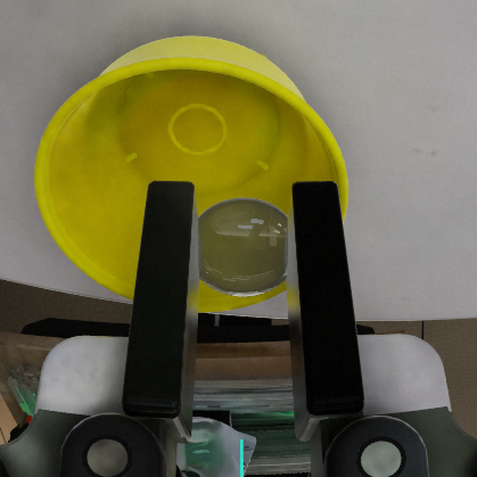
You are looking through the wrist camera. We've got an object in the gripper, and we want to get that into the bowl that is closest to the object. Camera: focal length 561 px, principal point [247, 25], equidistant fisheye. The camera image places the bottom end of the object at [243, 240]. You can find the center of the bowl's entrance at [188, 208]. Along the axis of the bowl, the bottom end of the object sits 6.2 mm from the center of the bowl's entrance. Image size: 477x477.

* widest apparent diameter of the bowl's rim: 297 px
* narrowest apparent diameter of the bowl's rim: 236 px
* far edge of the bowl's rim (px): [188, 308]
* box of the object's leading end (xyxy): [191, 193, 295, 282]
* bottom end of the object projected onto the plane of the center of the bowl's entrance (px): [242, 218]
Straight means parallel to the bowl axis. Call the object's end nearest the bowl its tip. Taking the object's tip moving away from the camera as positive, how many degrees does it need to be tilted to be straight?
-10°
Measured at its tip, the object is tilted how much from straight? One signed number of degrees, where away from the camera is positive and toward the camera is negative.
+10°
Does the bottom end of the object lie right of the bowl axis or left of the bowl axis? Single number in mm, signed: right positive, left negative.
+10.1
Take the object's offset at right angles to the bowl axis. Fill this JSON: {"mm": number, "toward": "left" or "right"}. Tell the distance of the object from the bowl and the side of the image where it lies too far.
{"mm": 10.1, "toward": "right"}
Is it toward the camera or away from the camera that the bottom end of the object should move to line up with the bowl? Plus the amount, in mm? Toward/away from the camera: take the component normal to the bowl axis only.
toward, 2.0 mm
